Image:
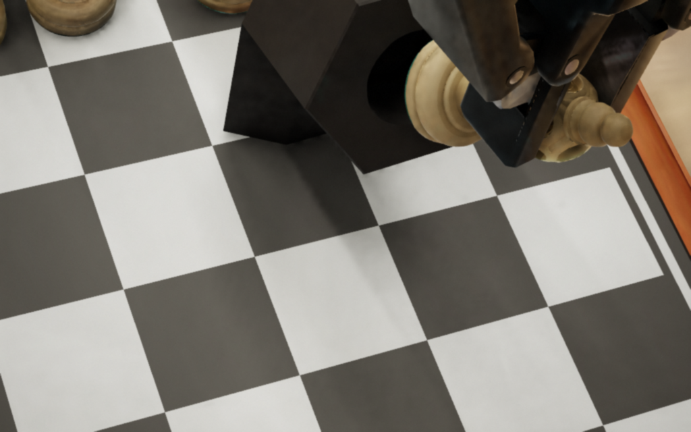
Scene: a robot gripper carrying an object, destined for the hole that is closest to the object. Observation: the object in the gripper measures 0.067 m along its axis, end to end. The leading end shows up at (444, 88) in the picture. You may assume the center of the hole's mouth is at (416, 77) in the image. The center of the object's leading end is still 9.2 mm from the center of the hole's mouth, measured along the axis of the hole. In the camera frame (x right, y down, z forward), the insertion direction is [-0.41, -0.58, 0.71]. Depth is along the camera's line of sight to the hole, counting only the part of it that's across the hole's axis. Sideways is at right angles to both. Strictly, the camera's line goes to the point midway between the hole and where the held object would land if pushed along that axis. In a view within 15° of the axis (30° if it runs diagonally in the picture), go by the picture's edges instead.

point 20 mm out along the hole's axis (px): (450, 118)
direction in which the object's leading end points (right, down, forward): [-0.58, -0.22, 0.79]
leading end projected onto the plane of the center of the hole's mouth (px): (428, 70)

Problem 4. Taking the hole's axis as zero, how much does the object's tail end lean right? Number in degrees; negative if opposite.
22

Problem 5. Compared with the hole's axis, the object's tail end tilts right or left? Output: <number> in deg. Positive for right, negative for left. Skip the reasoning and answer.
22

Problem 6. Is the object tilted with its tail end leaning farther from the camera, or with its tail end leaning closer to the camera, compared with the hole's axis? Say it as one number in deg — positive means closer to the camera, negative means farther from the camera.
9

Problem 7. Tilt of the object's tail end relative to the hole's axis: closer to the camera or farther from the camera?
closer
